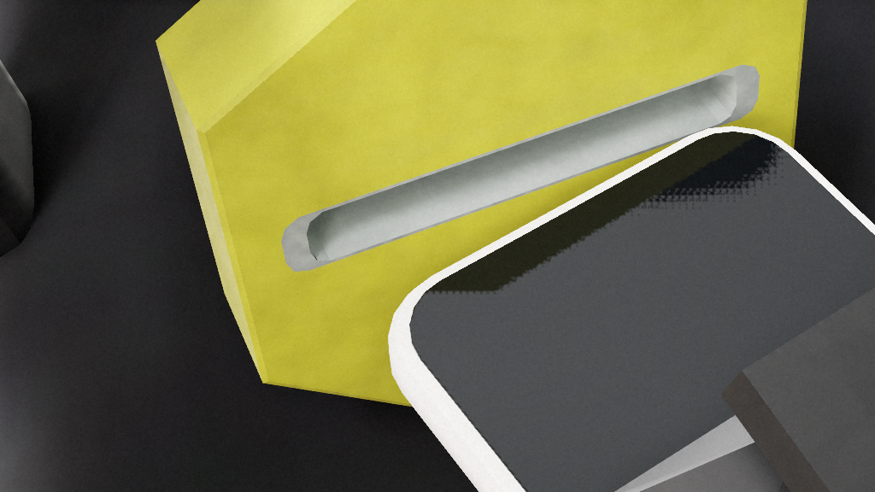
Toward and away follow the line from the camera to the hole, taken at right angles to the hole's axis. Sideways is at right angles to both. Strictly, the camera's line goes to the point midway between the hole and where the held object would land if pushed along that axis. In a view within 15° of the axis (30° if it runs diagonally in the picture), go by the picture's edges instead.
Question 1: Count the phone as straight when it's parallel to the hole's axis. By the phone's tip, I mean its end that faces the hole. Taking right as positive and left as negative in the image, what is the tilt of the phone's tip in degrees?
-8°
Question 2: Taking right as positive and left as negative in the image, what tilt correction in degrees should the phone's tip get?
8°
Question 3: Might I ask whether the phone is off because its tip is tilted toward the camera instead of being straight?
Yes
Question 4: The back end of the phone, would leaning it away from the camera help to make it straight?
No
